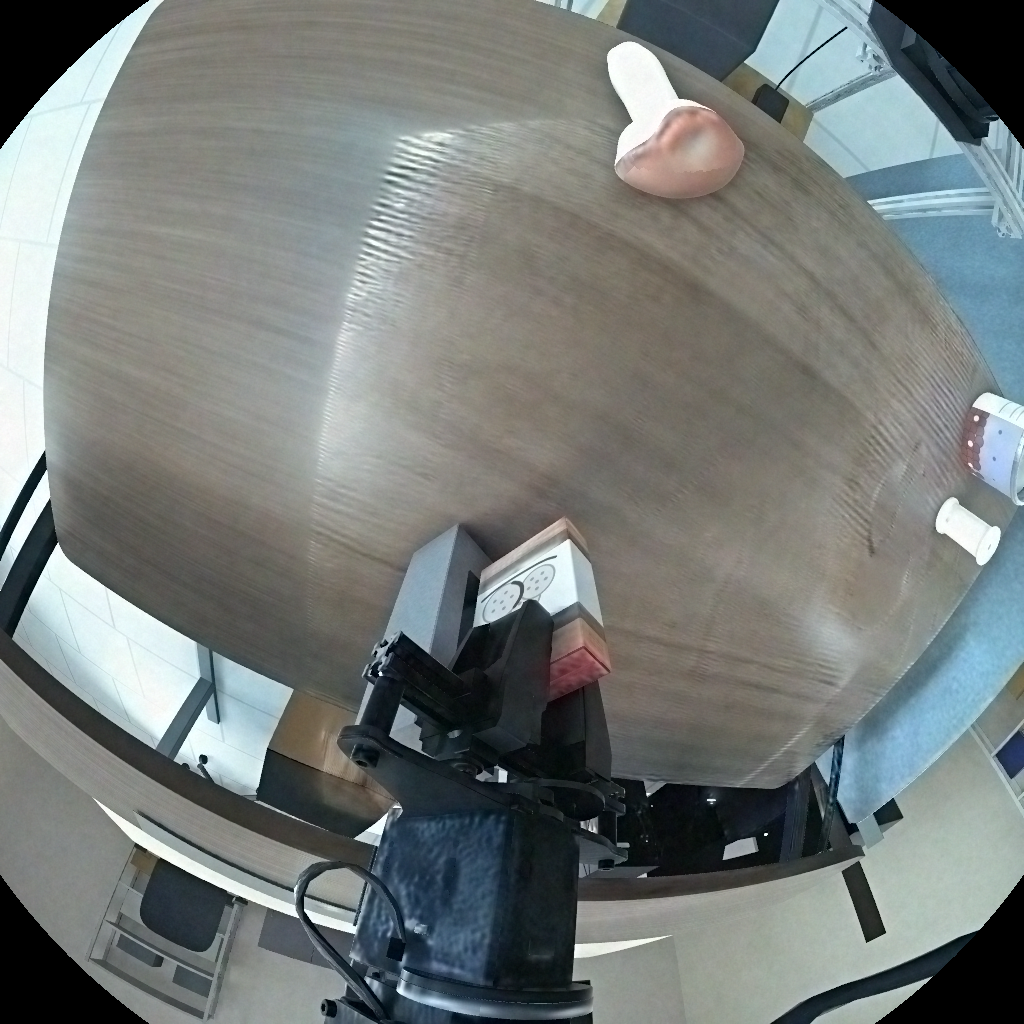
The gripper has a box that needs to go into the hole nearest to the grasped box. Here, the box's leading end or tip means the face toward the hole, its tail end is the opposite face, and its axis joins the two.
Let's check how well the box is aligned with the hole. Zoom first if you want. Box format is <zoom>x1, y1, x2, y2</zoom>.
<zoom>400, 490, 680, 770</zoom>
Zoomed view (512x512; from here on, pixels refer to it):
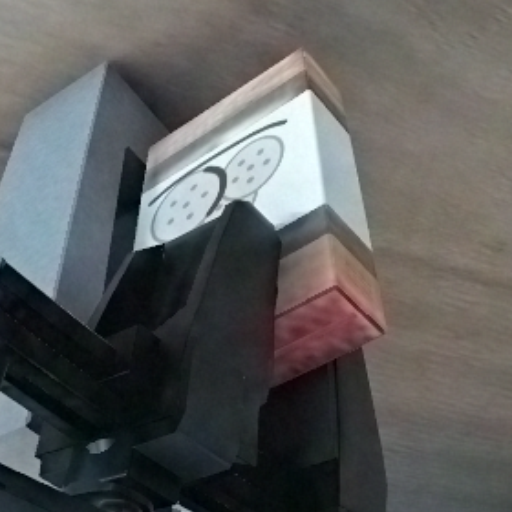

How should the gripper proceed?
Tilt the box's tail end 4° to the far side, pivoting on its leading end. Shift the box 3 mm toward the top of the picture. Then push it straight in.
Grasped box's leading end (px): x=156, y=270
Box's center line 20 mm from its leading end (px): x=230, y=228
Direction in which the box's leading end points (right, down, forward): [-0.78, 0.54, 0.32]
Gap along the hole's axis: 4 mm
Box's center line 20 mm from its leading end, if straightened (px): x=233, y=229
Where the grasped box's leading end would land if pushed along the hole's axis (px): x=141, y=278
